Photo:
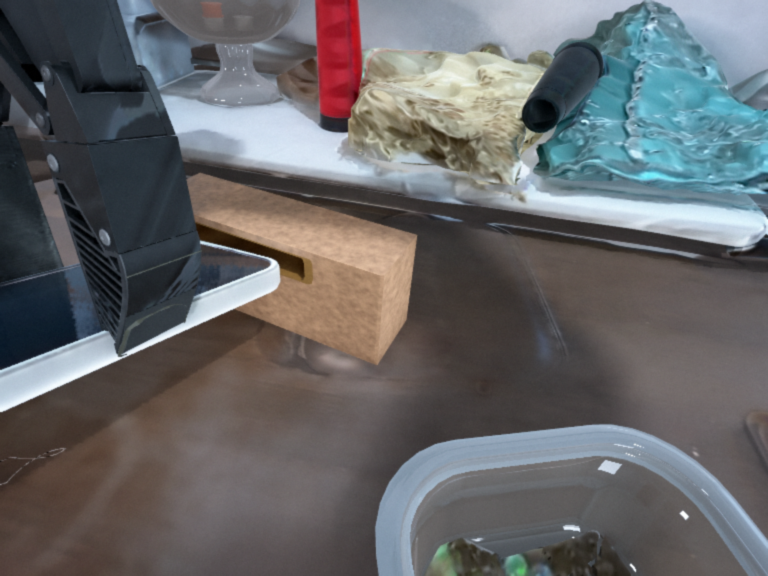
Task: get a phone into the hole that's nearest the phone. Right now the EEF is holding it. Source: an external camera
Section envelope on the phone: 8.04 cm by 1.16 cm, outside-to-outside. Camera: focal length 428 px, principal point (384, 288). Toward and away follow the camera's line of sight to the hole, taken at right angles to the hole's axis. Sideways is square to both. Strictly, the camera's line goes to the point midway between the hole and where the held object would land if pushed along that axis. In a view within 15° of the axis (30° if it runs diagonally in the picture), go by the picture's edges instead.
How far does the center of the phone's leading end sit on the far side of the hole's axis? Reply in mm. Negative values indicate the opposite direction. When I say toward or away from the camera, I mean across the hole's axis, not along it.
-1.1

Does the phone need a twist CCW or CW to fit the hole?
It needs a 9° twist CW.

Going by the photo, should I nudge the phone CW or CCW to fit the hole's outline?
Nudge it 9° CW.

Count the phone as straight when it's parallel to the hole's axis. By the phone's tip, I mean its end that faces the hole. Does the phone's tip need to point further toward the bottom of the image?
No

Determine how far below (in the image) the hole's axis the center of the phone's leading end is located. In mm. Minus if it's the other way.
+3.2

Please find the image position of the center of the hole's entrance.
(238, 248)

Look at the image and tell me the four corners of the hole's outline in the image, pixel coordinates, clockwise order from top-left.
(176, 216), (303, 258), (305, 282), (182, 239)

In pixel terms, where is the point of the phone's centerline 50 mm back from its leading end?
(144, 287)

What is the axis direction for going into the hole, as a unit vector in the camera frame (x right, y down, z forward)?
[0.42, -0.54, 0.73]

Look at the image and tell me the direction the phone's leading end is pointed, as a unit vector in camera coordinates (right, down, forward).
[0.52, -0.32, 0.79]

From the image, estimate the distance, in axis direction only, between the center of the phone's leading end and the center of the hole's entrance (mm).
6.1 mm

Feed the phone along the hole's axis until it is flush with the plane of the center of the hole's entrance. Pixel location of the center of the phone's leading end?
(243, 252)
